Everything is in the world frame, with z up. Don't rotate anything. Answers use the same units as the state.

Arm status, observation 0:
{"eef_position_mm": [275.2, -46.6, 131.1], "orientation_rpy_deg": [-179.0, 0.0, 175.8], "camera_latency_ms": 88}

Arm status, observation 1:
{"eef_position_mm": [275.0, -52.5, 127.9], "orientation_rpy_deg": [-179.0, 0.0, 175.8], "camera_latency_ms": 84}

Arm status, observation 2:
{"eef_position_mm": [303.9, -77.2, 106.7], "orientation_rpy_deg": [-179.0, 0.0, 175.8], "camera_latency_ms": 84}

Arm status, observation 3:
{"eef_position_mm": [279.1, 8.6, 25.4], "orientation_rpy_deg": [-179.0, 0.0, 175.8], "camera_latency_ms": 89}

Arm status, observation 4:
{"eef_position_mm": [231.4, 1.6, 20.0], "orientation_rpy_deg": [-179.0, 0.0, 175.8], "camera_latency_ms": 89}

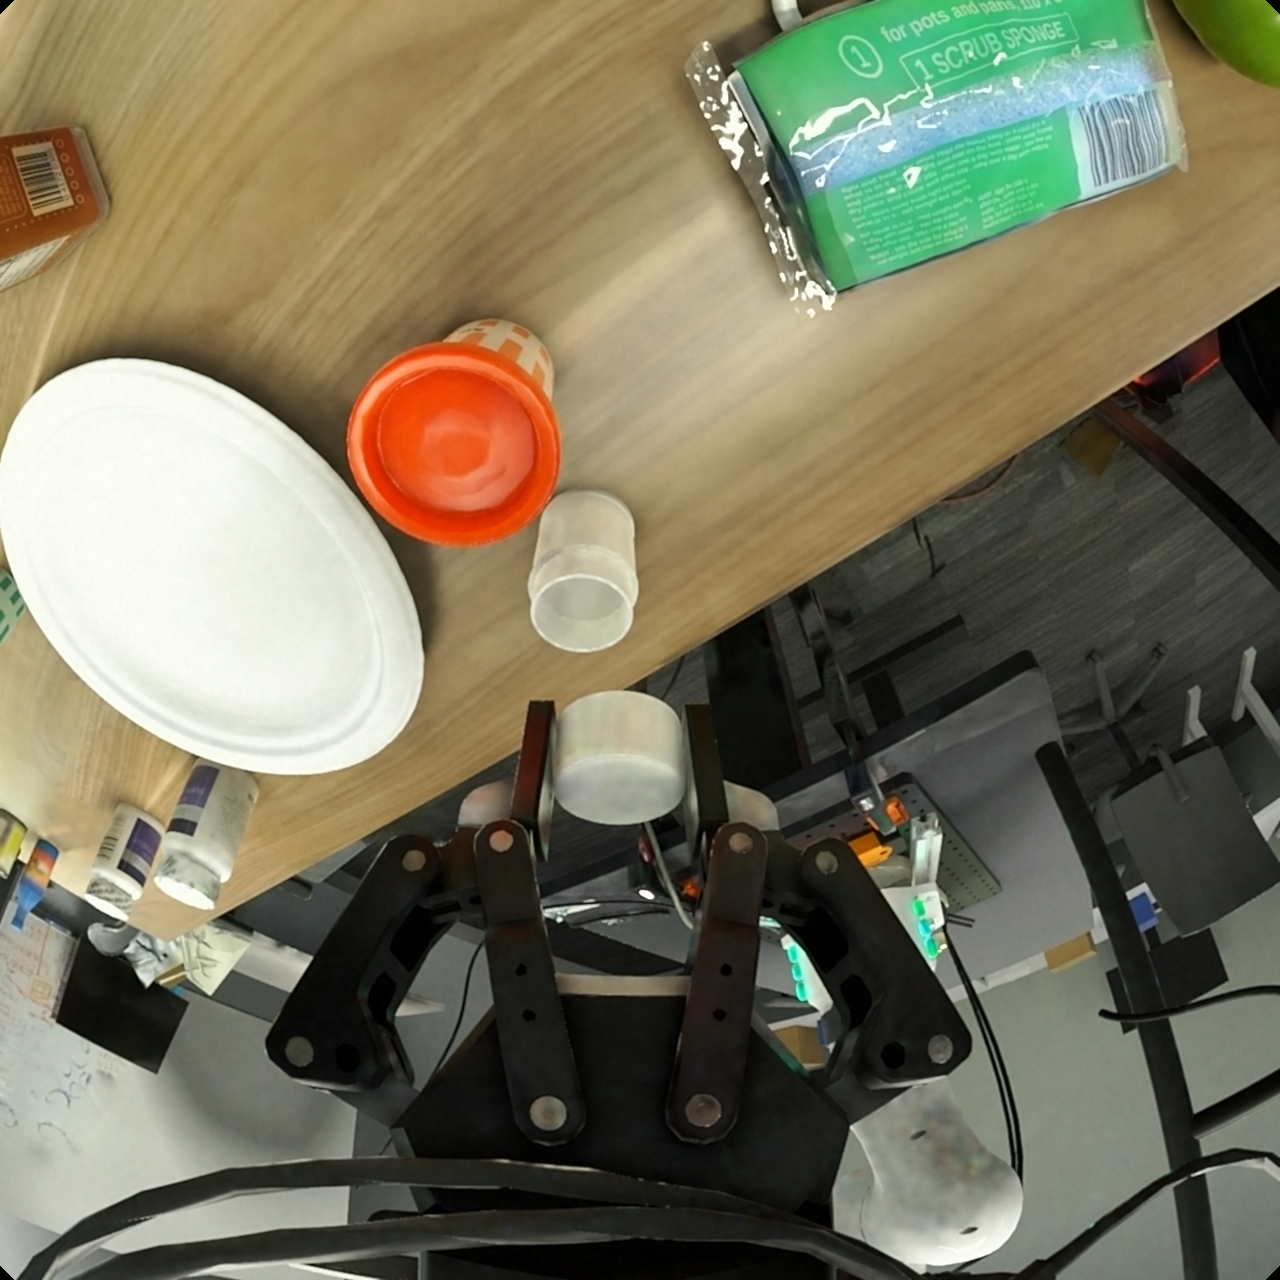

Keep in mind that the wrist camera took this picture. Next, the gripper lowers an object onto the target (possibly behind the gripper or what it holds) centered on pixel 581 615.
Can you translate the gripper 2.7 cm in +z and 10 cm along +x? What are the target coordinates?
[331.4, 1.6, 47.0]
